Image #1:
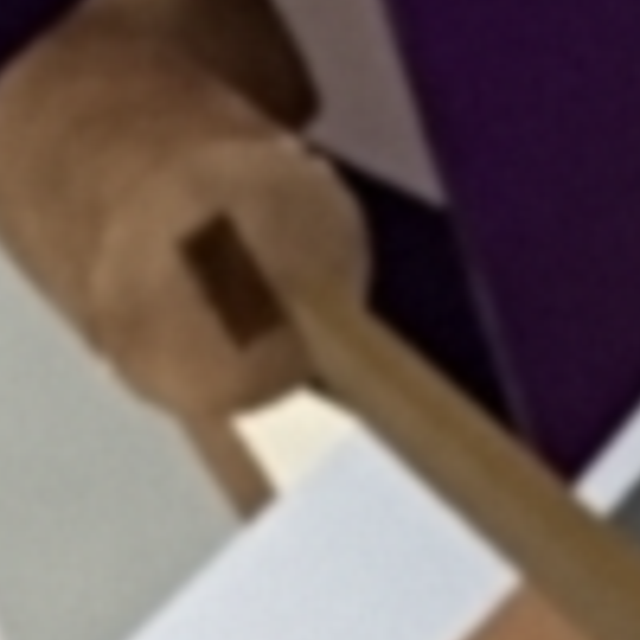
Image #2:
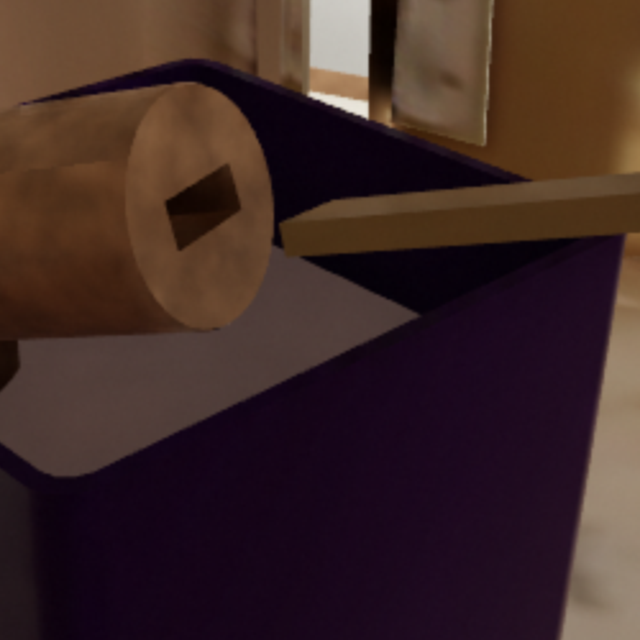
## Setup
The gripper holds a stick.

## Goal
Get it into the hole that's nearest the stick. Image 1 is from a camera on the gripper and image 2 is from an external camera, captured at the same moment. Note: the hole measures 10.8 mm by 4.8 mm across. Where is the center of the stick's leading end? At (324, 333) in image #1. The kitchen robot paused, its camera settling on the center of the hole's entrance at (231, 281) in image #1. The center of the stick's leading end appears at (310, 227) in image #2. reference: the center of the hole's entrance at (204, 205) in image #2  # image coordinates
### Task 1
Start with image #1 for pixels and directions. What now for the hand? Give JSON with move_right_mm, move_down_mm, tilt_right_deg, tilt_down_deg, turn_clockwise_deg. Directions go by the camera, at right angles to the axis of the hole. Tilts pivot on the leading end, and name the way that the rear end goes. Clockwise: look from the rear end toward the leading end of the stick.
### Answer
{"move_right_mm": -2.9, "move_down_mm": -0.6, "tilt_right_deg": 0, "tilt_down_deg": -1, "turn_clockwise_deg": -8}
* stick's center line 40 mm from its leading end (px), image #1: (559, 547)
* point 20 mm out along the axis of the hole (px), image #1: (327, 368)
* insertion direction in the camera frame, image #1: [-0.46, -0.25, 0.85]
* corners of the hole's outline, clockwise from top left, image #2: (164, 202), (228, 162), (241, 209), (178, 252)
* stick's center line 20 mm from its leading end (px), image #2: (515, 211)
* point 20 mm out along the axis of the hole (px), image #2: (393, 188)
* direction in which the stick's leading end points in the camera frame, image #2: [-0.85, 0.10, 0.51]
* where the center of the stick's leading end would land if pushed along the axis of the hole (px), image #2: (200, 236)
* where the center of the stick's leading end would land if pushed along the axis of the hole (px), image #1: (267, 283)
